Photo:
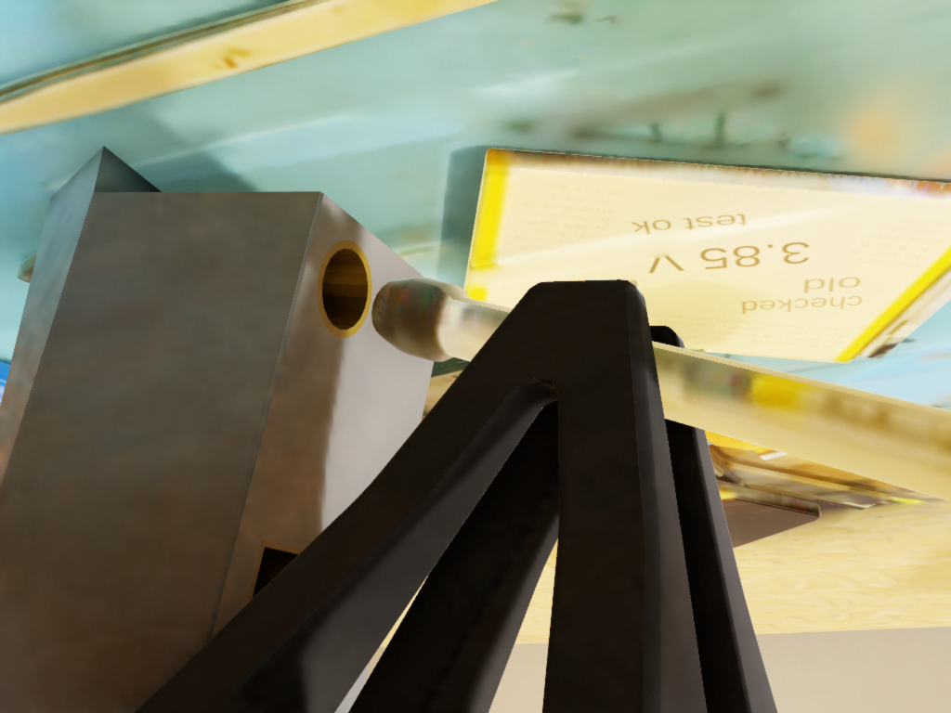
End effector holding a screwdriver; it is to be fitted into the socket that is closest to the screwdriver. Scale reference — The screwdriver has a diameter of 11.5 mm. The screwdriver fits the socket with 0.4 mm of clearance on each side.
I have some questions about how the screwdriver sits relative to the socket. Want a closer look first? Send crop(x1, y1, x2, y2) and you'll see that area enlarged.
crop(280, 200, 540, 460)
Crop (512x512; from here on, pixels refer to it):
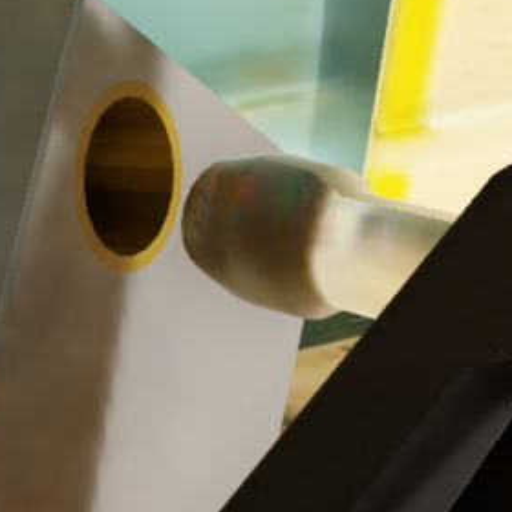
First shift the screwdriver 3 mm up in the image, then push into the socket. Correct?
No. Tilt the screwdriver's tail end 8° up in the image and 16° away from the camera, pivoting on its leading end. Then make that move, and push it straight in.
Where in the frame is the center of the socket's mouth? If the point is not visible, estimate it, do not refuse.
(130, 176)
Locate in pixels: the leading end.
(226, 217)
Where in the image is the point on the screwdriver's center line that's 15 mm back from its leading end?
(370, 255)
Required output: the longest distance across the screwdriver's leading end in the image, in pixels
130 px
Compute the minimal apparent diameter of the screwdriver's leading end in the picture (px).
94 px
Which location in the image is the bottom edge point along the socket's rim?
(126, 257)
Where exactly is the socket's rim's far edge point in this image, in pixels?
(174, 179)
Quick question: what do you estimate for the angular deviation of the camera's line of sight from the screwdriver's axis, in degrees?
44°
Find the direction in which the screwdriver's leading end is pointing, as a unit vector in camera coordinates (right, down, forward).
[-0.72, -0.21, 0.66]
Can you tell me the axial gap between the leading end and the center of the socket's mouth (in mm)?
9 mm
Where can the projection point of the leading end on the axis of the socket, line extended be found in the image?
(230, 181)
